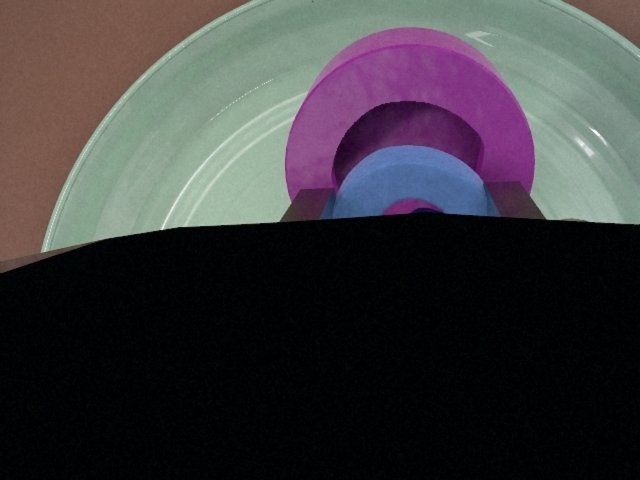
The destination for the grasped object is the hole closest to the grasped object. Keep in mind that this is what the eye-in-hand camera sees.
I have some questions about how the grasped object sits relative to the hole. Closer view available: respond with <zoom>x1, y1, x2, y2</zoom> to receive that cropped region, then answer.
<zoom>210, 70, 510, 370</zoom>
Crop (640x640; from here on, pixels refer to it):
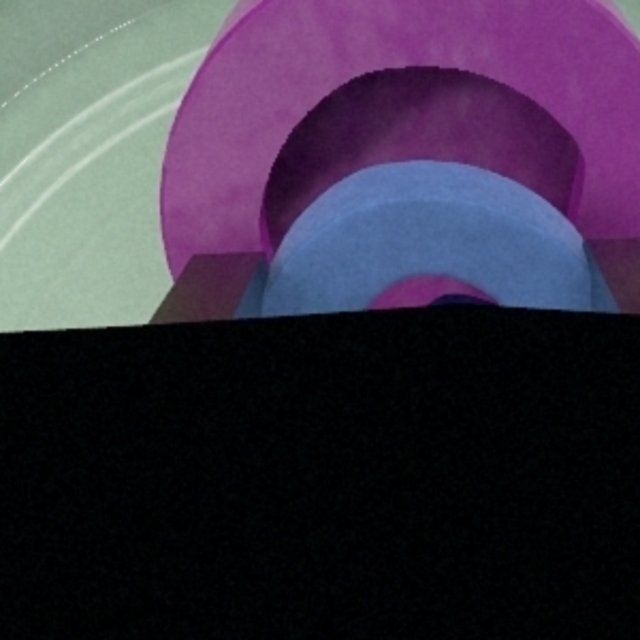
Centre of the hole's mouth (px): [421, 216]
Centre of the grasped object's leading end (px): [424, 308]
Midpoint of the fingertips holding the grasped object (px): [425, 351]
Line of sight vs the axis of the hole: 18°
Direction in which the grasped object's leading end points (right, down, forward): [0.10, -0.39, 0.92]
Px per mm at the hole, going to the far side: 9.3
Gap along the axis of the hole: 10.4 mm
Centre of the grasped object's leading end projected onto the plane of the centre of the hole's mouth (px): [423, 271]
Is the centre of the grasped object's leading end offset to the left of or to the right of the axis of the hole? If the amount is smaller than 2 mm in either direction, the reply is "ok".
ok
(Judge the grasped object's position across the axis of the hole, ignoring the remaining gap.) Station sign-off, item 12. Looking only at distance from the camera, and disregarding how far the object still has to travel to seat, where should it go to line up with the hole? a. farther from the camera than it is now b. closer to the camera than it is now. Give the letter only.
b
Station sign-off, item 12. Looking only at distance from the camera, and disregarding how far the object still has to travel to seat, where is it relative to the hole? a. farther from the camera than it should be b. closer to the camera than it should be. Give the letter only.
a
